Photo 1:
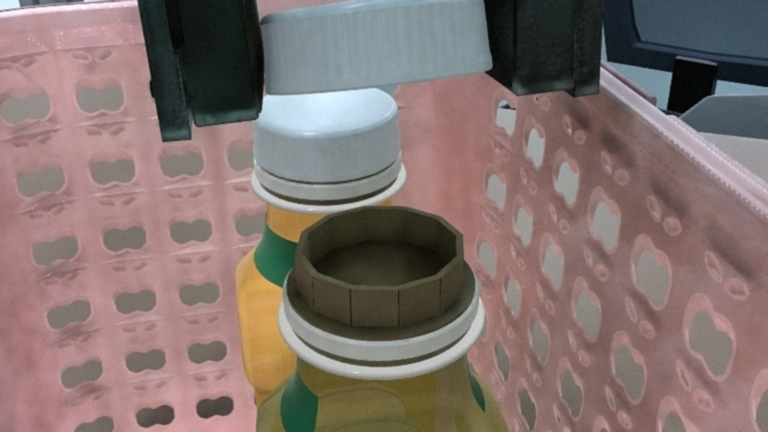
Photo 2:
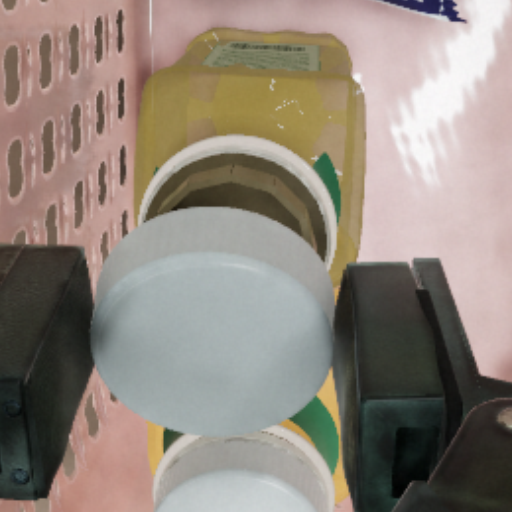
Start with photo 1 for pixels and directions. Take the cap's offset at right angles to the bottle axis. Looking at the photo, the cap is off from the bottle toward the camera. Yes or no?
Yes
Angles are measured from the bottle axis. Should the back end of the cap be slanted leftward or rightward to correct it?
It should be slanted rightward.
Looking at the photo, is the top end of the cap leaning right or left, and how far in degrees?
Left, 6°
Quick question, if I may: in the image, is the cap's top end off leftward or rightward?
It is off 6° leftward.
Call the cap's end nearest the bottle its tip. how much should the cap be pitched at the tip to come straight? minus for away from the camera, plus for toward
-17°
